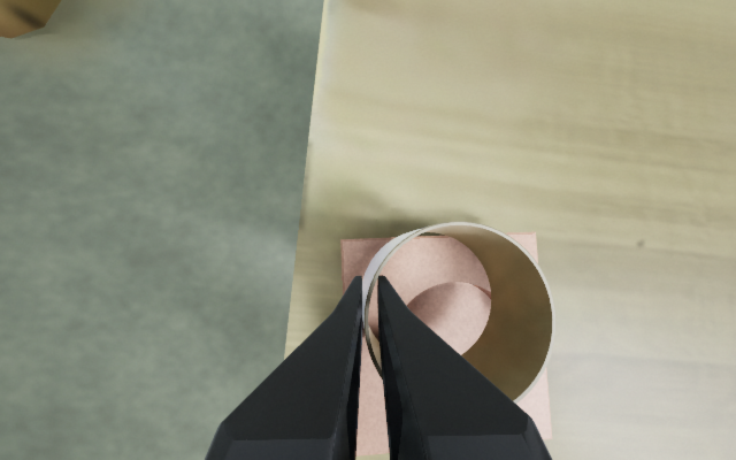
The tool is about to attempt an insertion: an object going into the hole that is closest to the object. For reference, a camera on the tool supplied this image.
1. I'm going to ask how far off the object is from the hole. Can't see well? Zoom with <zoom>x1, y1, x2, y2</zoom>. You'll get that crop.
<zoom>210, 10, 660, 460</zoom>
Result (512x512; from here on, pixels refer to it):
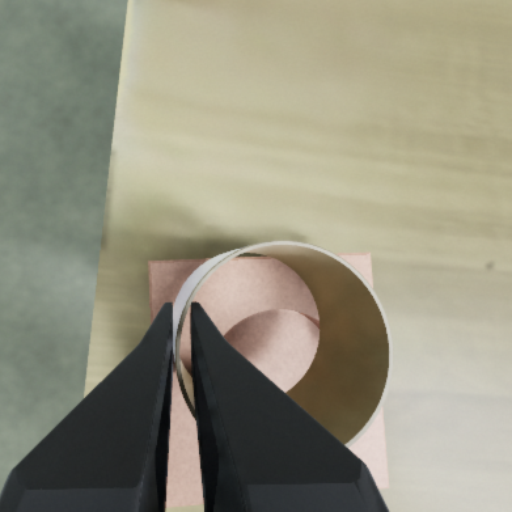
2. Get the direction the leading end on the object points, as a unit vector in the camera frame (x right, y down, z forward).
[-0.06, 0.08, 1.00]
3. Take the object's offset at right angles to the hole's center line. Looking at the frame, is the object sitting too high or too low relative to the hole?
Too high
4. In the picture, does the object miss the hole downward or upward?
It misses upward in the picture.
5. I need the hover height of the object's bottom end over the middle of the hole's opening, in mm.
3
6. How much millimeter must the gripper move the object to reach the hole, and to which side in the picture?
18 mm to the right
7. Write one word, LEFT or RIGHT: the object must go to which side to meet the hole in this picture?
RIGHT
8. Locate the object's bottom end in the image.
[247, 326]
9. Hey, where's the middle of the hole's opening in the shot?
[280, 387]
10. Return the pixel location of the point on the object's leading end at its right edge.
[322, 325]
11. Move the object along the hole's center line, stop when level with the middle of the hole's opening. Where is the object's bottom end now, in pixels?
[246, 325]
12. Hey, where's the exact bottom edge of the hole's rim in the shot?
[282, 467]
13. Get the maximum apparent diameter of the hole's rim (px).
158
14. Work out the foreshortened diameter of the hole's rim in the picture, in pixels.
150
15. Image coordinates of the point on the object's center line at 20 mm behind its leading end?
[260, 334]
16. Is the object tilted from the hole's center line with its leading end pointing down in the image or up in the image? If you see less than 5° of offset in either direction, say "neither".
neither
